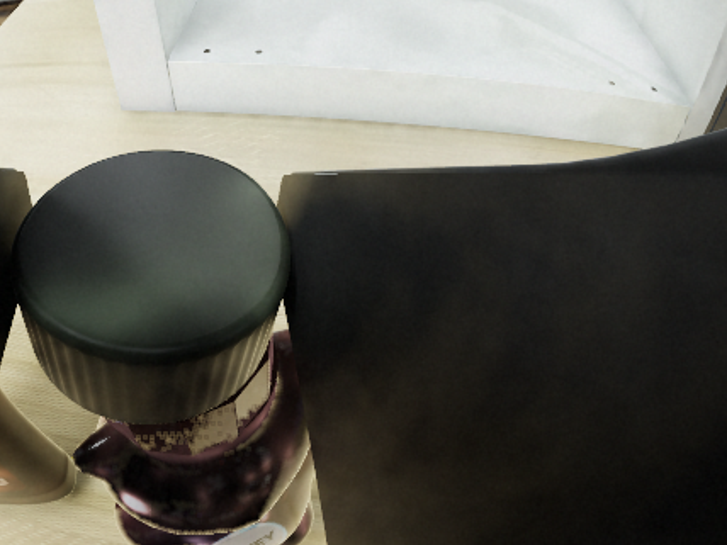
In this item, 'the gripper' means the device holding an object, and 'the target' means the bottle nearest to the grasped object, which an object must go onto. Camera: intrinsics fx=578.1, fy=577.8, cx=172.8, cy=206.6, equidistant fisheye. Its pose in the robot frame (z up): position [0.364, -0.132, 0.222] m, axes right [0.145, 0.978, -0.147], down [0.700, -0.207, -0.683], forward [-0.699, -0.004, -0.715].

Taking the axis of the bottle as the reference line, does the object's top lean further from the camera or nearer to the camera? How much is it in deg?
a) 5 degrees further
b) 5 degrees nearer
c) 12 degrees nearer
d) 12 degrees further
b
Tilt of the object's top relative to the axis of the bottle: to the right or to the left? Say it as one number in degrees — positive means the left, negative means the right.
-8
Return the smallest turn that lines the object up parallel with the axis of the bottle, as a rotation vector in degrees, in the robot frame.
[9, -4, 0]
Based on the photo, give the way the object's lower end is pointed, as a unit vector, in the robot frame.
[-0.07, -0.15, -0.99]
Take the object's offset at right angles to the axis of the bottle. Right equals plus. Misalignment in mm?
-2.1 mm
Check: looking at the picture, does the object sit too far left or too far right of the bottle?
Too far left
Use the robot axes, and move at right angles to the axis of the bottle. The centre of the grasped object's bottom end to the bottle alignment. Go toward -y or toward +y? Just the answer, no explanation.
+y
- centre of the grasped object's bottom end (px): [151, 312]
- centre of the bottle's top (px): [170, 328]
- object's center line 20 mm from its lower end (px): [148, 233]
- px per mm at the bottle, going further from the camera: 5.1
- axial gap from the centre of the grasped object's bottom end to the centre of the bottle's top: 5.4 mm
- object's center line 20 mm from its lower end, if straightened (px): [124, 229]
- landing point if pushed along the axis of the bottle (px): [156, 329]
